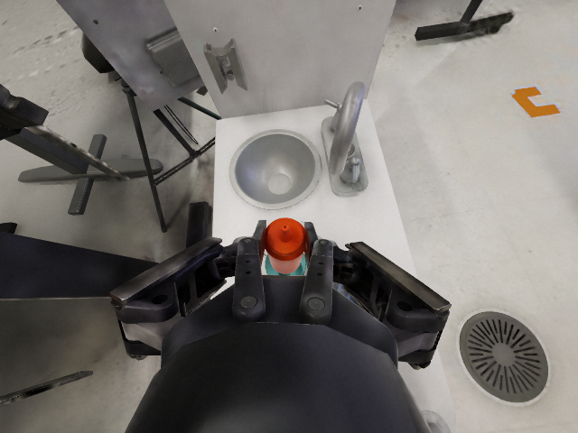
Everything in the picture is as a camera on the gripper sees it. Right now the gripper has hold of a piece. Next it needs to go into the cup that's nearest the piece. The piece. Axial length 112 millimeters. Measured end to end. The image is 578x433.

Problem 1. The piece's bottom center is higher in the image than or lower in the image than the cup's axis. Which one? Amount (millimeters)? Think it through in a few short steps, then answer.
Bottom at [285, 258], cup at [285, 263]
Gap along the axis ≈ 3.5 mm
Pushed straight in, it lands at [285, 259]
Its miss has a component of 4.2 px toward the top of the picture
Scale that way ≈ 0.87 px/mm
Offset = 4.2 / 0.87 = 4.8 mm
Final answer: higher, 4.8 mm
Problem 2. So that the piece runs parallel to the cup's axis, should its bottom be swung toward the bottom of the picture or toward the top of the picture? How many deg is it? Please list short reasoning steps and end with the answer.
Bottom at [285, 258]
50 mm back along its center line: [285, 248]
If it were straight, that would be at [280, 250]
The difference has a component of 1.4 px toward the top of the picture
At about 1.06 px/mm, that's 1.4 / 1.06 = 1.3 mm
Its upper end leans asin(1.3 / 50) = 1° that way, so its bottom points toward the bottom of the picture
Final answer: up, 1°
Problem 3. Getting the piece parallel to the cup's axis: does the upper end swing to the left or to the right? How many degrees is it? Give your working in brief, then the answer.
Bottom at [285, 258]
50 mm back along its center line: [285, 248]
If it were straight, that would be at [280, 250]
The difference has a component of 5.2 px to the right
At about 1.06 px/mm, that's 5.2 / 1.06 = 4.9 mm
Its upper end leans asin(4.9 / 50) = 6° that way, so its bottom points to the left
Final answer: left, 6°
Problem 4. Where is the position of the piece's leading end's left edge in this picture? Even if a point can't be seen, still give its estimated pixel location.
[270, 258]
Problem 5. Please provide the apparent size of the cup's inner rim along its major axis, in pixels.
41 px
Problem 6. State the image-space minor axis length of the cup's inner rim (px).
39 px
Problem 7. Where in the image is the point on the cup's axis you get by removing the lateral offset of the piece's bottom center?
[285, 262]
